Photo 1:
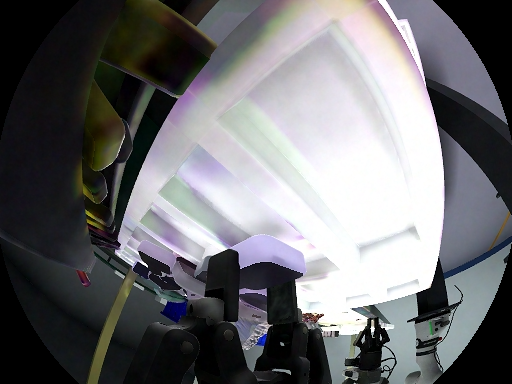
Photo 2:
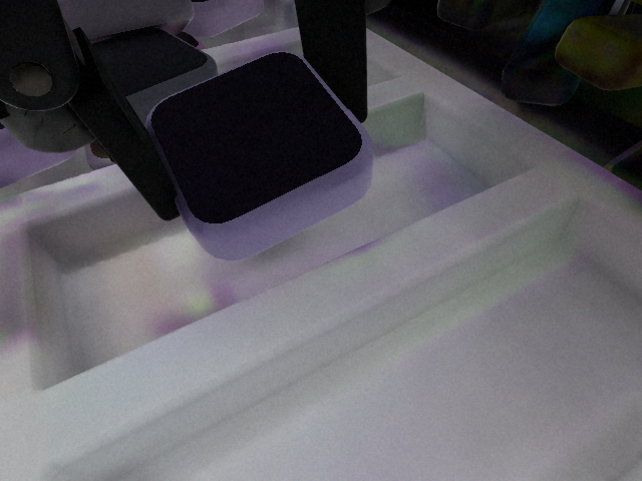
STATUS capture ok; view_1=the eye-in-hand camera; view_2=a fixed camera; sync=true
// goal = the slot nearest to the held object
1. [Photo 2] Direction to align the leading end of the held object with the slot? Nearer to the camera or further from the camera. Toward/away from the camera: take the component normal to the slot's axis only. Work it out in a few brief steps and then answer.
Photo 2: leading end at x=265, y=168, slot at x=294, y=195
Photo 1: leading end at x=258, y=256, slot at x=262, y=241
Let g be the gap along the axis, d the offset away from photo 2's camera, and s the offset to the right in photo 2
s ≈ -6.9 mm
In photo 2 it looks 8.1 mm out along the axis: 0.76 g + 0.65 d + 0.03 s = 8.1
In photo 1 it looks -0.1 mm across the axis (right is positive): -0.88 d - 0.48 s = -0.1
Solving: g = 7.6 mm, d = 3.9 mm
=> Nearer

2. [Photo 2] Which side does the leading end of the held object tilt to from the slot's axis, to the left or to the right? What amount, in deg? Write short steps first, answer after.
Leading end at x=265, y=168
10 mm back along its center line: x=256, y=143
If it were straight, that would be at x=260, y=136
The difference has a component of 4.0 px to the left
At about 3.97 px/mm, that's 4.0 / 3.97 = 1.0 mm
Its back end leans asin(1.0 / 10) = 6° that way, so its leading end points to the right
=> Right, 6°

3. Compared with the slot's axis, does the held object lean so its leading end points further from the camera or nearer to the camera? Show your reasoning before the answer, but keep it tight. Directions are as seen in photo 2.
If it were straight, the held object would be seen about 54° from end-on
It's seen about 40° from end-on
Its back end leans 54 - 40 = 14° nearer to the camera, so its leading end points further from the camera
=> Further

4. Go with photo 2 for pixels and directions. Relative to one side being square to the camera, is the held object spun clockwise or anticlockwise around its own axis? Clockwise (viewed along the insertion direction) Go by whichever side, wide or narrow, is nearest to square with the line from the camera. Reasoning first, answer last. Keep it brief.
Across its leading end, its midline runs from x=186, y=205 to x=339, y=132
Square to the camera, that would run from x=183, y=194 to x=344, y=142
So it's rolled about 10° anticlockwise
=> Anticlockwise

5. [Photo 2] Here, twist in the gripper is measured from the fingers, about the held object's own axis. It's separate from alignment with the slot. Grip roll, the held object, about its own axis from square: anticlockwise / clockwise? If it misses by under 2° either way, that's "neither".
neither

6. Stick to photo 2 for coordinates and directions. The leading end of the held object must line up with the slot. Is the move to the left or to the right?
Right

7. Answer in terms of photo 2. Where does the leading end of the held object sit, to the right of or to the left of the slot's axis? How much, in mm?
Left, 6.9 mm

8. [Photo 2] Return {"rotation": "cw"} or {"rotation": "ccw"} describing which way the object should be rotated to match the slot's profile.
{"rotation": "ccw"}

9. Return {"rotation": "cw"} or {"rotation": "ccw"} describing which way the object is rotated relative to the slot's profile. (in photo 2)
{"rotation": "cw"}
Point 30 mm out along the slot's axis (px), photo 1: x=251, y=285
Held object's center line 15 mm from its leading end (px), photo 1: x=260, y=278
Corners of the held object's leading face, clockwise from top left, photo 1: x=207, y=256, x=262, y=228, x=307, y=253, x=256, y=273
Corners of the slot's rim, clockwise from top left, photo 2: x=23, y=227, x=425, y=94, x=538, y=166, x=36, y=392
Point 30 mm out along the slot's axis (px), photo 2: x=283, y=94
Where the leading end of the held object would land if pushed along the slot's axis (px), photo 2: x=268, y=189
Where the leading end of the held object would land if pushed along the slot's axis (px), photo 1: x=260, y=246

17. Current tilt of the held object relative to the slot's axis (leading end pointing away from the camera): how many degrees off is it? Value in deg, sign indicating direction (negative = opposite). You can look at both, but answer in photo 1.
2

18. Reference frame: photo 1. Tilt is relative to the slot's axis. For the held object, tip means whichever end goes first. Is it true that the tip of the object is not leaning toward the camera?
Yes
